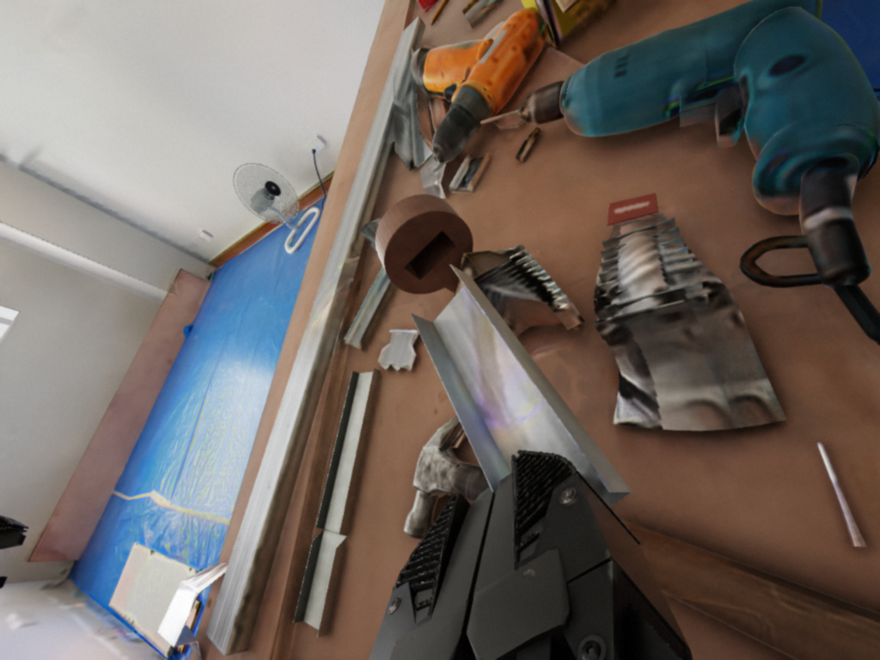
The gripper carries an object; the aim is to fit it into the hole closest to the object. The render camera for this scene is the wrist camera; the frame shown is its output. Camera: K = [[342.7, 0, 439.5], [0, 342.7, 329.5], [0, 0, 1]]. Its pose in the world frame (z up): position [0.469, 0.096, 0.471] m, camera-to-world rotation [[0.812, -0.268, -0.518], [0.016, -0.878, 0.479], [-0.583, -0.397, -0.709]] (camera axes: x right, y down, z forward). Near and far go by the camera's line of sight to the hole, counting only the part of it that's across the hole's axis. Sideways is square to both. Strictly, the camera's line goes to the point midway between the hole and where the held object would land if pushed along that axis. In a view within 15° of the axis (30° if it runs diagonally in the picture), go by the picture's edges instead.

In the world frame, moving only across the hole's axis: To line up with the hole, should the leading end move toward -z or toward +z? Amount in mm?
-z, 22 mm

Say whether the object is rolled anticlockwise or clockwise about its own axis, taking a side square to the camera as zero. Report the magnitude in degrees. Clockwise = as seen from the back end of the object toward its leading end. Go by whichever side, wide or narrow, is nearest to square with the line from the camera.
anticlockwise, 25 degrees

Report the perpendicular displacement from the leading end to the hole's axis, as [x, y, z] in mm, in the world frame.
[3.2, 1.6, -21.8]

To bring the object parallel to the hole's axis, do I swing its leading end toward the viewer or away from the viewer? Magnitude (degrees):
toward, 2 degrees

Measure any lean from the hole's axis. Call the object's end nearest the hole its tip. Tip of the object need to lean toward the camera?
Yes

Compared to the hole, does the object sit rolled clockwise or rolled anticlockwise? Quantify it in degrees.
anticlockwise, 10 degrees

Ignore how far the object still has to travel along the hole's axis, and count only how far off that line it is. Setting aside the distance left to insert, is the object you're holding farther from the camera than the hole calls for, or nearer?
Nearer

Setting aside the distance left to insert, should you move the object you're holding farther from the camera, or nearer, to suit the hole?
Farther

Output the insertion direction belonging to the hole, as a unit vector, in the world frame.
[-0.45, 0.89, 0.00]

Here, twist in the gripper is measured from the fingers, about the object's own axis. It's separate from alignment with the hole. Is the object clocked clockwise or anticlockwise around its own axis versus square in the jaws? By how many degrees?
anticlockwise, 12 degrees

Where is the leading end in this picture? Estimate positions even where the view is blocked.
(441, 295)

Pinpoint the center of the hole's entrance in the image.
(430, 256)

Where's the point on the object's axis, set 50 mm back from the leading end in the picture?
(470, 345)

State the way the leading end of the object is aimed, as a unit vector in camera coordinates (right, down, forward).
[-0.34, -0.64, 0.69]

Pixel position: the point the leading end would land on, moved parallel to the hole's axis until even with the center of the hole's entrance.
(410, 244)

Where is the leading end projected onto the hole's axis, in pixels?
(462, 306)
